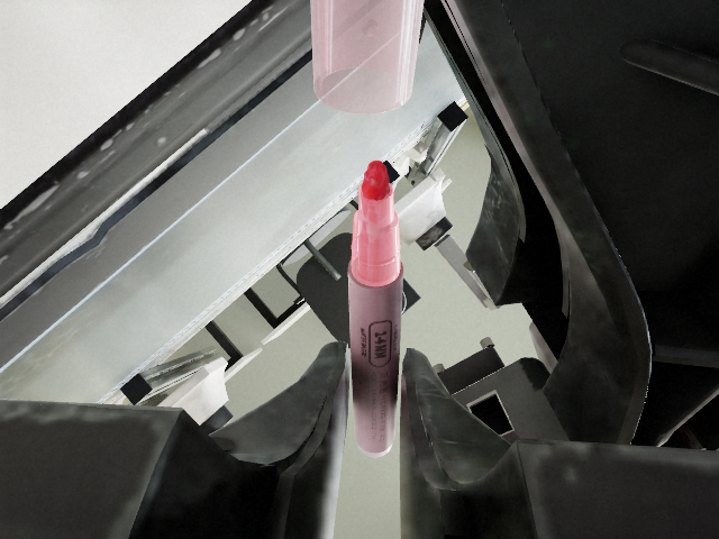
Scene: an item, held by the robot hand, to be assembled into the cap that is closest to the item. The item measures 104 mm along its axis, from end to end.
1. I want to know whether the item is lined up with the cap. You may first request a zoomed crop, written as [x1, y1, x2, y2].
[140, 0, 520, 380]
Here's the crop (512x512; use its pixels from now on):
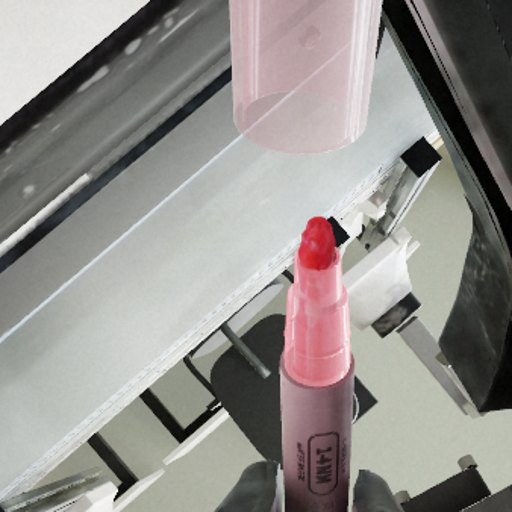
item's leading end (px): (319, 218)
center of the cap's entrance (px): (300, 119)
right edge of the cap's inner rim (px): (357, 122)
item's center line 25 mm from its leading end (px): (318, 357)
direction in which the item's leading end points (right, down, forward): [-0.02, -0.68, -0.74]
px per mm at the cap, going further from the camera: 5.4
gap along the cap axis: 18.6 mm
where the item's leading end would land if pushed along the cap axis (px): (330, 71)
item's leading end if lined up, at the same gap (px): (292, 270)
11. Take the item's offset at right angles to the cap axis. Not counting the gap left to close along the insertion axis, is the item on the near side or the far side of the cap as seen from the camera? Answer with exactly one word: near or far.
far
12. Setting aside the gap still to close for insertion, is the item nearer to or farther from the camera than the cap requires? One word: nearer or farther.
farther
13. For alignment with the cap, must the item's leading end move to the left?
yes
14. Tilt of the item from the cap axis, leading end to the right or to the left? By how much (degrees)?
3.3 deg left
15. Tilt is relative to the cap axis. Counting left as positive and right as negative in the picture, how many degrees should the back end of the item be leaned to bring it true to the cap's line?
3.3°
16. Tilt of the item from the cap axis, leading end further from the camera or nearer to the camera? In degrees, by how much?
0.5 deg nearer
